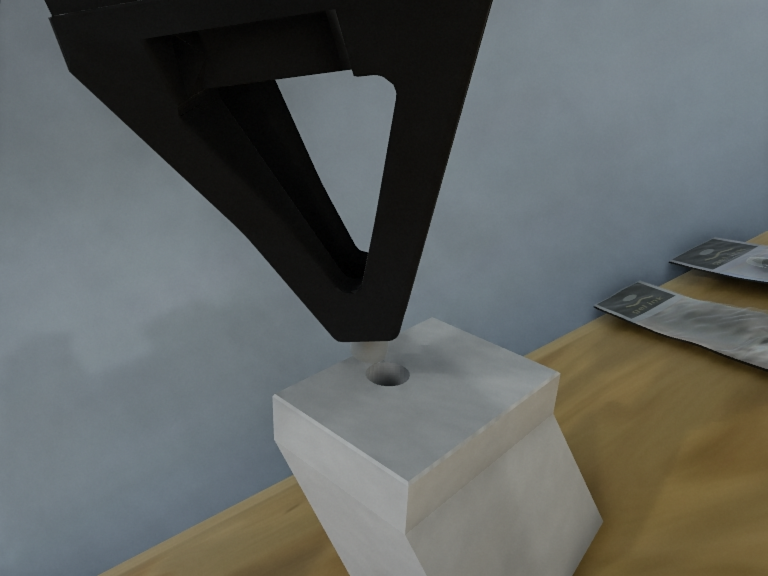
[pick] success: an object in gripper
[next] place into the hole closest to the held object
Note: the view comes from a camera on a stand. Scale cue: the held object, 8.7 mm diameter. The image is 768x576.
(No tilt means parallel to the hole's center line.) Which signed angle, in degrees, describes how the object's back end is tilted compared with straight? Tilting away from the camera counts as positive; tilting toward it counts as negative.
-11°
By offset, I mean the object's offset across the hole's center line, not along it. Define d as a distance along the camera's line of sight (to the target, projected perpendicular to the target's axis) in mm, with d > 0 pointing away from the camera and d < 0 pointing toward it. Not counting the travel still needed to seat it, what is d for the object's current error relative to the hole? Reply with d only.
1
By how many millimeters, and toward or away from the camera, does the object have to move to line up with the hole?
1 mm toward the camera.
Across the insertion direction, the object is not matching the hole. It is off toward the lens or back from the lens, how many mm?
Back from the lens, 1 mm.
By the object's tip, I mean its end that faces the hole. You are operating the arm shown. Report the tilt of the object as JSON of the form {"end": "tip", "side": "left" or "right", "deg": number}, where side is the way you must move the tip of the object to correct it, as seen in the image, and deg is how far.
{"end": "tip", "side": "right", "deg": 8}
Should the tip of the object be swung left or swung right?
It should be swung right.
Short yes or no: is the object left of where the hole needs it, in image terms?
Yes
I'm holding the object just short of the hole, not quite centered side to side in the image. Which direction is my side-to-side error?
Leftward.
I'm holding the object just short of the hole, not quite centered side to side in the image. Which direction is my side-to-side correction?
Rightward.
